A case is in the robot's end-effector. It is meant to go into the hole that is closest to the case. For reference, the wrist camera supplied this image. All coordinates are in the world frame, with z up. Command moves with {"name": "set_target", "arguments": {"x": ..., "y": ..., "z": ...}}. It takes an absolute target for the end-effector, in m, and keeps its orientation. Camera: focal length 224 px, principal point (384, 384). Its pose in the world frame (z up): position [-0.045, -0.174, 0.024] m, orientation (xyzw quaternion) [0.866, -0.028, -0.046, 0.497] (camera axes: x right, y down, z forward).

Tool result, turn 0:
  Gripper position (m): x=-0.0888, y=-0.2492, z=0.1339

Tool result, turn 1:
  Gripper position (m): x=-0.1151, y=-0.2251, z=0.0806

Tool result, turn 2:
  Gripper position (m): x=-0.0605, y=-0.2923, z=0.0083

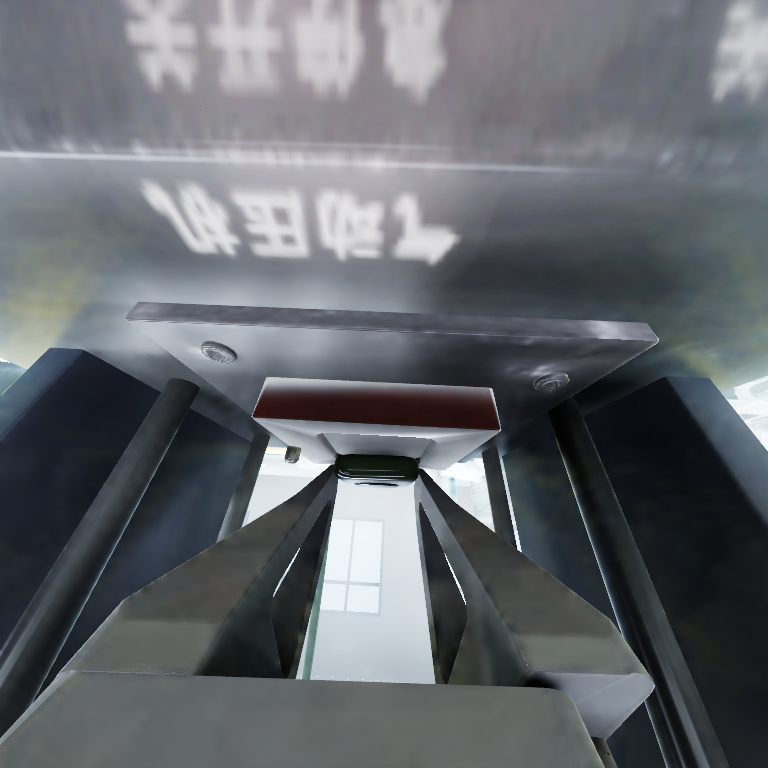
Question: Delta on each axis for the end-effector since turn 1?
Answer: x=0.0546, y=-0.0672, z=-0.0723
